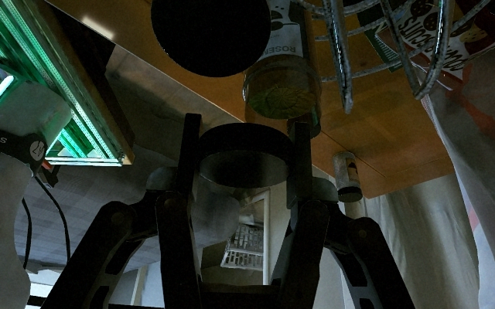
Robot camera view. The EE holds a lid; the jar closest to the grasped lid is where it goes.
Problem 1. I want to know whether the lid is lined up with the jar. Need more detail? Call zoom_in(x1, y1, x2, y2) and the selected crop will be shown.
zoom_in(150, 40, 360, 250)
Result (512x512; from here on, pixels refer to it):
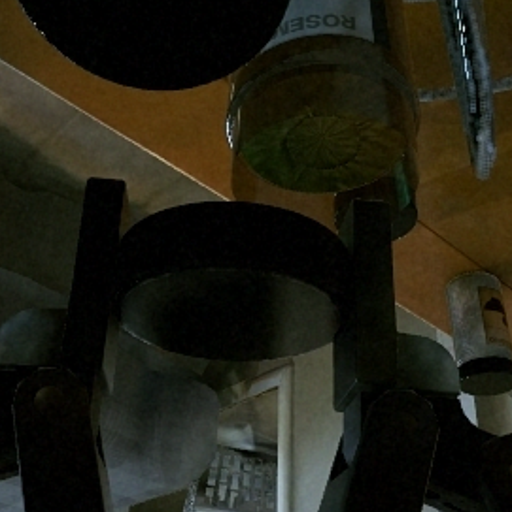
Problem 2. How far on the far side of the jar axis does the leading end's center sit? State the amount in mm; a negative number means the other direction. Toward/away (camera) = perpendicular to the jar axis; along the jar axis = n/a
-1
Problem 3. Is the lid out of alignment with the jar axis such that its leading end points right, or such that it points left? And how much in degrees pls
right, 1°
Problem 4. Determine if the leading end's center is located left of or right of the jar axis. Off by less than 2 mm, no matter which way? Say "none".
left
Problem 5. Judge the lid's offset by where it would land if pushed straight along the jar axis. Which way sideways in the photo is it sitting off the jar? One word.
left
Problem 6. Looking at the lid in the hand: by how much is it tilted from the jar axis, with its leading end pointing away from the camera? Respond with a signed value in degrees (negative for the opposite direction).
-6
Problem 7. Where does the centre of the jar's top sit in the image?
(322, 138)
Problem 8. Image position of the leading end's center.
(234, 262)
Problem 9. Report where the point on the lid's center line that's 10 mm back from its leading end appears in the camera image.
(231, 309)
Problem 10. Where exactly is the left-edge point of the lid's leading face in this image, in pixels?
(120, 261)
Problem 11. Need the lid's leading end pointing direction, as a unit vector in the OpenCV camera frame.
[0.04, -0.89, 0.46]
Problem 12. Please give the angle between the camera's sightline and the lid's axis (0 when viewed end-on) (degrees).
62°
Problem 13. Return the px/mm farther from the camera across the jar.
3.2
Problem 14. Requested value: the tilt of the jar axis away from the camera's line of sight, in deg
46°
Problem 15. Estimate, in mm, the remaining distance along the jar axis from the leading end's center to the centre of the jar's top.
35 mm
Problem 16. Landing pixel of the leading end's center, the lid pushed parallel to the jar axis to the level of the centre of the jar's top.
(240, 135)
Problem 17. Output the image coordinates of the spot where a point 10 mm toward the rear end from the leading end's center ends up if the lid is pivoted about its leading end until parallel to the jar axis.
(231, 306)
